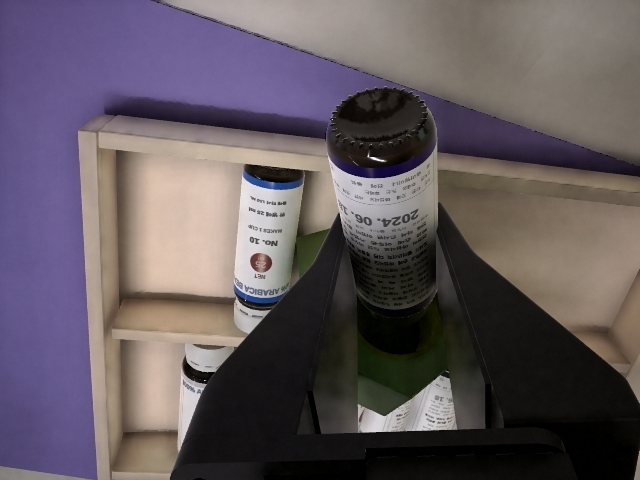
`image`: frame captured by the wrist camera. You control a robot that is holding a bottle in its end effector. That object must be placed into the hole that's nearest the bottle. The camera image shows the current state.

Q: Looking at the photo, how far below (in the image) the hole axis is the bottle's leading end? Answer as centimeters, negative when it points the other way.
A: -0.04
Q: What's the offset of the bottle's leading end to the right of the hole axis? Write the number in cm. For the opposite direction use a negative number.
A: -0.09
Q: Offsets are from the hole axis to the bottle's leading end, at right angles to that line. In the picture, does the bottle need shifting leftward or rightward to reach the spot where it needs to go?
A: It needs shifting rightward.
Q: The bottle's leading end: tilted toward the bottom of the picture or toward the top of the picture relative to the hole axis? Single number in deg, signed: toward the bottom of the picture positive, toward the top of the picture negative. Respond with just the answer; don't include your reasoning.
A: 13
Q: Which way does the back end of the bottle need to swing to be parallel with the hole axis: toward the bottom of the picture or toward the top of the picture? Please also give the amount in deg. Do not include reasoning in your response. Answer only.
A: 13 degrees down
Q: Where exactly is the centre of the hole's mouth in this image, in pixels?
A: (395, 309)
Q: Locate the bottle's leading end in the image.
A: (398, 301)
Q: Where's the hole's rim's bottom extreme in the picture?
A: (397, 354)
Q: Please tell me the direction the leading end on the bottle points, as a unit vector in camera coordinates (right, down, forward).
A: [0.16, 0.64, 0.75]
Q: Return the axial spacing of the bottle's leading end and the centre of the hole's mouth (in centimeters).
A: 0.65
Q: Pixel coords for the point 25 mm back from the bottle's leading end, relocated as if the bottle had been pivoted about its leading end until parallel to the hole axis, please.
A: (425, 267)
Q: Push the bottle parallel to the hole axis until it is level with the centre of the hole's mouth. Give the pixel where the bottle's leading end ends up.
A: (392, 308)
